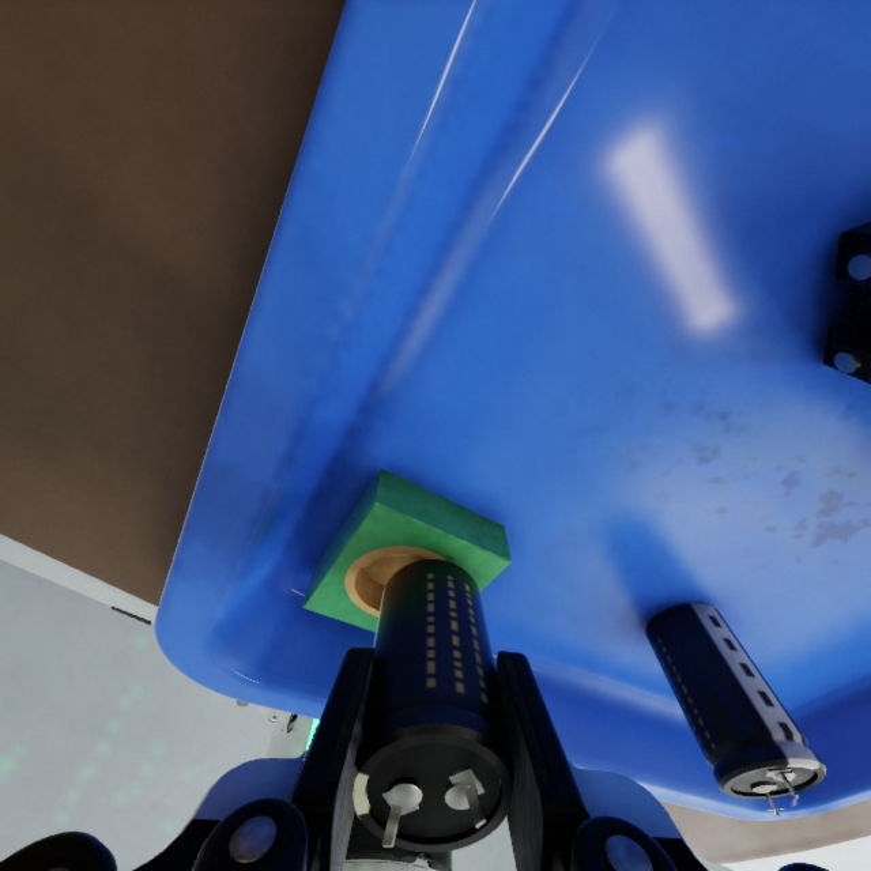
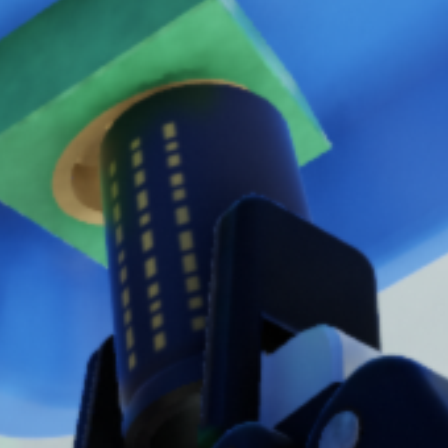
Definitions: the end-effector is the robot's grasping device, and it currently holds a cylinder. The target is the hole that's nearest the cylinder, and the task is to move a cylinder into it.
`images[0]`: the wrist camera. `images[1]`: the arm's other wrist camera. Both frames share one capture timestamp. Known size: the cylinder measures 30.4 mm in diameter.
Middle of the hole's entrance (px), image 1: (403, 586)
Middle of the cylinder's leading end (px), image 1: (431, 601)
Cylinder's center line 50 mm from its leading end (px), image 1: (433, 783)
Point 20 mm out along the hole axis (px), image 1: (398, 647)
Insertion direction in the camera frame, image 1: [-0.01, -0.52, 0.85]
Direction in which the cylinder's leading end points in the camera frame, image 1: [-0.02, -0.24, 0.97]
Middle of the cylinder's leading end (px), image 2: (194, 151)
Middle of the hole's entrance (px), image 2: (160, 157)
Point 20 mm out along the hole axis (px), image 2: (205, 254)
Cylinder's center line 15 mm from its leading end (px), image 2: (206, 223)
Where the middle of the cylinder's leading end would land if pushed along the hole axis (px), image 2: (179, 119)
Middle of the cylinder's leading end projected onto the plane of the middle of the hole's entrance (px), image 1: (431, 582)

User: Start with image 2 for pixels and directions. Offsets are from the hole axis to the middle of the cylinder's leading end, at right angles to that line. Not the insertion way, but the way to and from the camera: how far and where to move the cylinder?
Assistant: 7.9 mm farther from the camera

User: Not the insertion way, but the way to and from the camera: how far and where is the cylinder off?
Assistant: 7.9 mm too close to the camera

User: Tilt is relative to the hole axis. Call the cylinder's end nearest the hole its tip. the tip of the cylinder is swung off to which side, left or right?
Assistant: right

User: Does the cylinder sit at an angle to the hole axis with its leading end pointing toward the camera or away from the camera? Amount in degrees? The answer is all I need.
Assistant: Away, 13°

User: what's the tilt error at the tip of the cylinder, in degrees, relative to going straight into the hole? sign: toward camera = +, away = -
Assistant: -13°

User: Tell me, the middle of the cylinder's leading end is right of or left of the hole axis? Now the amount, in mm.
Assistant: Right, 5.3 mm

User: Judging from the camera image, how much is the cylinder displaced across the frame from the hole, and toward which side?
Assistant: 5.3 mm toward the right

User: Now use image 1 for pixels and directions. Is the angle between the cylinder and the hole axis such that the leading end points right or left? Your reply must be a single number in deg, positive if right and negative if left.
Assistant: 0
